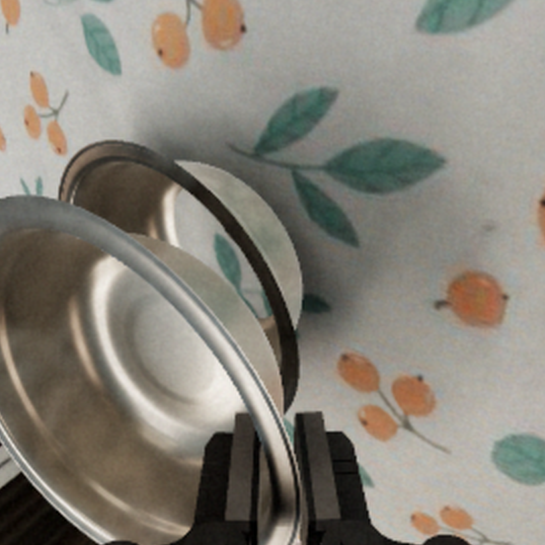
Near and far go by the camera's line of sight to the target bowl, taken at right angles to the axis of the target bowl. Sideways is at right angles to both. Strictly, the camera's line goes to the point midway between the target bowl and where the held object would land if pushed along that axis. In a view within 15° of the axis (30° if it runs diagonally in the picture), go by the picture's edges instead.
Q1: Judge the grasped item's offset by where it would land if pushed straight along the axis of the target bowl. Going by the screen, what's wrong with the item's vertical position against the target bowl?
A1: It's low
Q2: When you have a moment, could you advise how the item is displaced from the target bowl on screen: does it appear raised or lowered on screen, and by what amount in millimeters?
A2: Lowered, 18 mm
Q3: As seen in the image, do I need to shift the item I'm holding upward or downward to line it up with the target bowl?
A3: upward
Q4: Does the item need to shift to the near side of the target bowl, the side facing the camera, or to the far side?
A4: far
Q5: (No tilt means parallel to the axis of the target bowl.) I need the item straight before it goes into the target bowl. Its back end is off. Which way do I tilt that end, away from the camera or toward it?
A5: Away from the camera.
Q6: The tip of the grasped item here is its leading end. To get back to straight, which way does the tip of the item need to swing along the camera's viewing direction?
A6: Toward the camera
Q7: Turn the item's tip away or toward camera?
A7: toward
